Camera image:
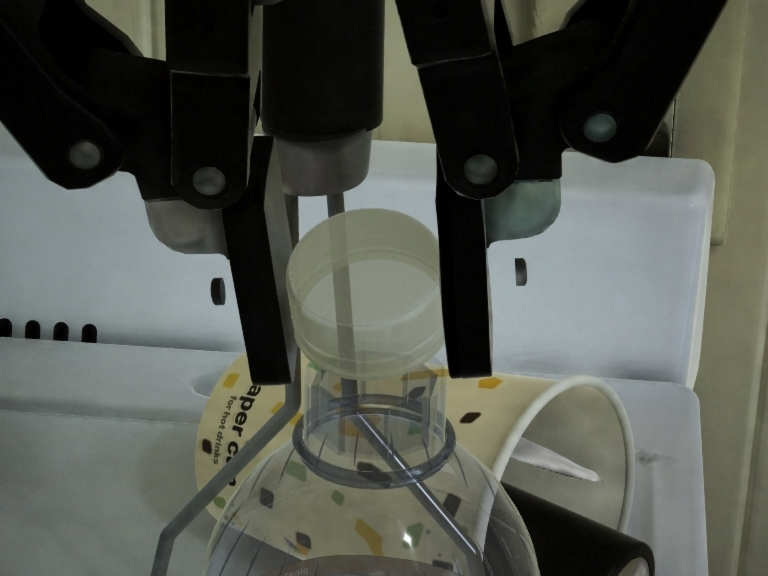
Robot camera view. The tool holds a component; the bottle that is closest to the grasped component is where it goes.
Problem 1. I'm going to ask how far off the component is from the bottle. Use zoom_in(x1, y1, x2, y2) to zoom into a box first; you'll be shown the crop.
zoom_in(230, 180, 480, 430)
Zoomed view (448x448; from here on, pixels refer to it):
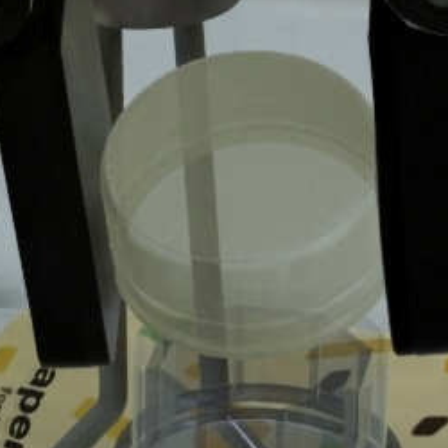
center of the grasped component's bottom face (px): (256, 243)
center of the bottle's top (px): (260, 359)
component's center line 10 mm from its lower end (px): (246, 175)
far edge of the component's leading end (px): (252, 131)
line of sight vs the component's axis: 39 degrees
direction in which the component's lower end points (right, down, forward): [0.09, 0.63, 0.77]
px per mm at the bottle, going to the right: 10.5
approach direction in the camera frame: [-0.02, 0.89, 0.45]
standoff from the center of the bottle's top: 1.24 cm
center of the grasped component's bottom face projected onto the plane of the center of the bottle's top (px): (254, 357)

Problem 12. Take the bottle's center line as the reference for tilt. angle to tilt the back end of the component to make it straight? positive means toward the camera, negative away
-24°

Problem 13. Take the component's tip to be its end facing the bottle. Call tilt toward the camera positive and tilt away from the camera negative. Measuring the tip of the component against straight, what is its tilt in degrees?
-24°

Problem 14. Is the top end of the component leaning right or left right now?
Left

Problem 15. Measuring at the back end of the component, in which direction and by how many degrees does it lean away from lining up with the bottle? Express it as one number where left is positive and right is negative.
+6°

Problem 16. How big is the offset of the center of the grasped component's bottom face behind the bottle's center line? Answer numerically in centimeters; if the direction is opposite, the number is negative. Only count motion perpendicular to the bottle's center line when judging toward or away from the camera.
0.02
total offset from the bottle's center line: 0.06 cm
